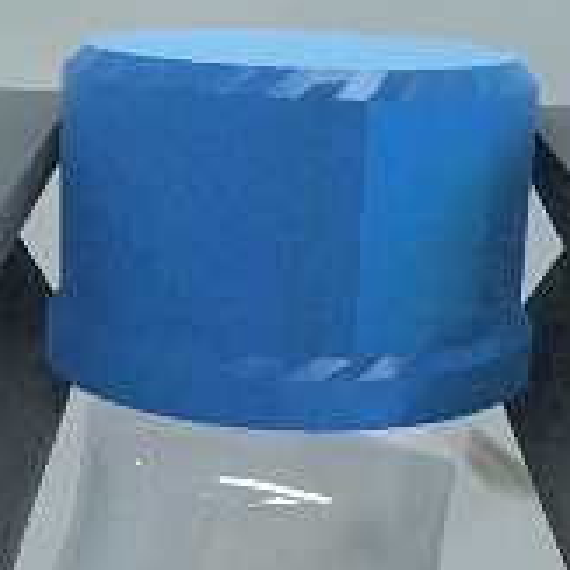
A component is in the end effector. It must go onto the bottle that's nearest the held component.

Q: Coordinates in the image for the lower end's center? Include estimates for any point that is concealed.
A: [287, 354]
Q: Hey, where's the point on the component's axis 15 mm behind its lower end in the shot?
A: [296, 136]
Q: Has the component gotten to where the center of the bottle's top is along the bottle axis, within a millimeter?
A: No
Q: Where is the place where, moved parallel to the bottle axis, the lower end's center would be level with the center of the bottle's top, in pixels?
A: [275, 429]
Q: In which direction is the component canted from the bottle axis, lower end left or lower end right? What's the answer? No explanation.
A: Right
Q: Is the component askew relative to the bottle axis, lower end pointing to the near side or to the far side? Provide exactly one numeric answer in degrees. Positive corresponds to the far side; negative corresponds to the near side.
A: 1
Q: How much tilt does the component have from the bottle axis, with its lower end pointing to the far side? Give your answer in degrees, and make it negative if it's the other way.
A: 1
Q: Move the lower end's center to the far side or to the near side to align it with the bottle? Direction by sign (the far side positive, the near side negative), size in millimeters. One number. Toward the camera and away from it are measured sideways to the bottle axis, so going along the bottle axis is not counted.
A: 0
